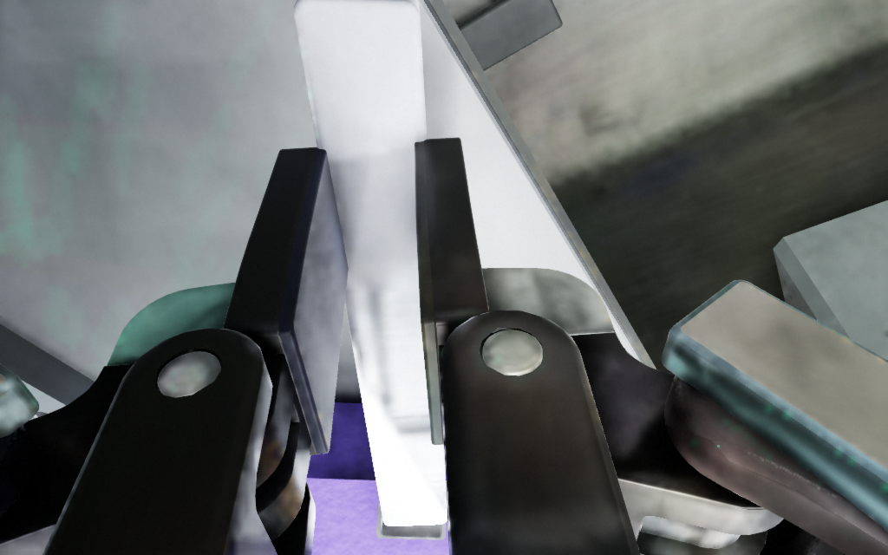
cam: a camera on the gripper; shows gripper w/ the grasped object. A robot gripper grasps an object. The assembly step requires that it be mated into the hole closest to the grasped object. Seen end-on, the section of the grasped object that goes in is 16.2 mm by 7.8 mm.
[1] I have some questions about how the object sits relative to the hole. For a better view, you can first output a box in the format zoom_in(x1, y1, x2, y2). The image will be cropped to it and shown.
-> zoom_in(250, 325, 480, 555)
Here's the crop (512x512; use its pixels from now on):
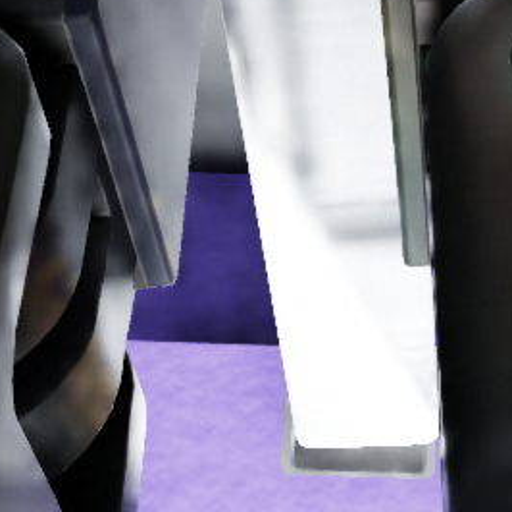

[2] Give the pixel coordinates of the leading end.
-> [370, 419]

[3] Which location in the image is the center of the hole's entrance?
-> [359, 434]

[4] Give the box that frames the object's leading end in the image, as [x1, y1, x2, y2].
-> [303, 383, 439, 456]

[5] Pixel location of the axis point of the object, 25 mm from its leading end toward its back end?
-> [357, 291]

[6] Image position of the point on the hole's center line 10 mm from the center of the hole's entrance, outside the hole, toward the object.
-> [360, 415]

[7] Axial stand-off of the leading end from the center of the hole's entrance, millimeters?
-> Unclear when looking along the axis: about 0 to 20 mm. A side view would help.

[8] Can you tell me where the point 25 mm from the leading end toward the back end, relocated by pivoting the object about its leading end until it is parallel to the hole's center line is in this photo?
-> [374, 360]

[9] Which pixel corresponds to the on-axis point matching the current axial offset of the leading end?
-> [360, 401]

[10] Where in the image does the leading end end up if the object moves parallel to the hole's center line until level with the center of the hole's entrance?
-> [368, 450]

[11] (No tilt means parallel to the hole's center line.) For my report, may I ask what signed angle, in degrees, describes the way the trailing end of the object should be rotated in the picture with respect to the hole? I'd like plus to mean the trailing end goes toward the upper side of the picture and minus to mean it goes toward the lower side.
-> -16.7°

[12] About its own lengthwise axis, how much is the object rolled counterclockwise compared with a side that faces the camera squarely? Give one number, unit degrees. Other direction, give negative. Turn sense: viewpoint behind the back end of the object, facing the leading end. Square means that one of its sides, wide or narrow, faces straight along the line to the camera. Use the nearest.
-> -3.8

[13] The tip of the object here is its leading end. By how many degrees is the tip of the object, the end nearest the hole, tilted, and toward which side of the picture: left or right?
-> 4.4° to the right

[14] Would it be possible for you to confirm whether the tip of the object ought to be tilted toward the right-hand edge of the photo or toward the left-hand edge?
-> It ought to be tilted toward the left-hand edge.

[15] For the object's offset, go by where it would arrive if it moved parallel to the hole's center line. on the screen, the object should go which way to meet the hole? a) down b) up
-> b

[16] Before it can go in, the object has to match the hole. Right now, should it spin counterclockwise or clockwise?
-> clockwise

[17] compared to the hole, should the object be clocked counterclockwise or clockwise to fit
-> clockwise
